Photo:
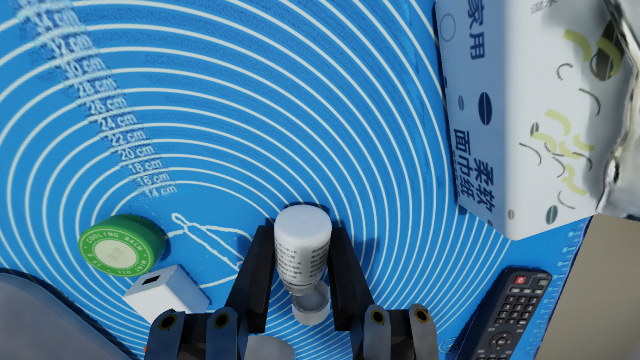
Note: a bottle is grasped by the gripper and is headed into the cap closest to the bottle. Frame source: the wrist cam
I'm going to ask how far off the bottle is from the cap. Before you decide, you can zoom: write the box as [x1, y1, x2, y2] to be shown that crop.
[200, 170, 390, 360]
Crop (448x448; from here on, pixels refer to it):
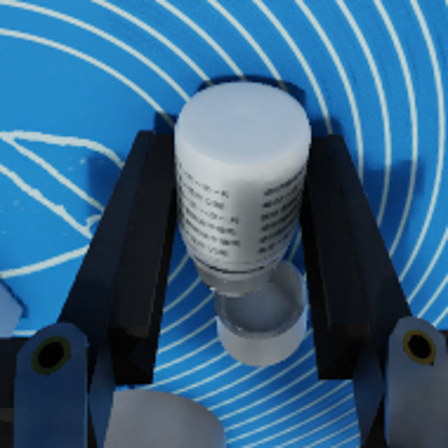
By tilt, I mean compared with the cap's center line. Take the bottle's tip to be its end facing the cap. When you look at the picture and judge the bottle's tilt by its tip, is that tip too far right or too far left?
The tip is too far left.
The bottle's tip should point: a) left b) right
b
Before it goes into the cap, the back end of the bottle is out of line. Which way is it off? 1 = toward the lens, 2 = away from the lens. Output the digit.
1
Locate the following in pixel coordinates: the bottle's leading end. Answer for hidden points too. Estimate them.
(235, 259)
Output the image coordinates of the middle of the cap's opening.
(260, 292)
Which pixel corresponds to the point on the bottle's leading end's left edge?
(196, 262)
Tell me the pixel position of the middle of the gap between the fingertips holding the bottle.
(241, 162)
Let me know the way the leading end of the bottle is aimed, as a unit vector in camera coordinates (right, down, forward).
[-0.09, 0.88, 0.46]
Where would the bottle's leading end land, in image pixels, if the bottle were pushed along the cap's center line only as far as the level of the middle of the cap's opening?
(239, 298)
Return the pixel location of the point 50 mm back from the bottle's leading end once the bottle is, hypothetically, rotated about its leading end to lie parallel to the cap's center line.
(225, 132)
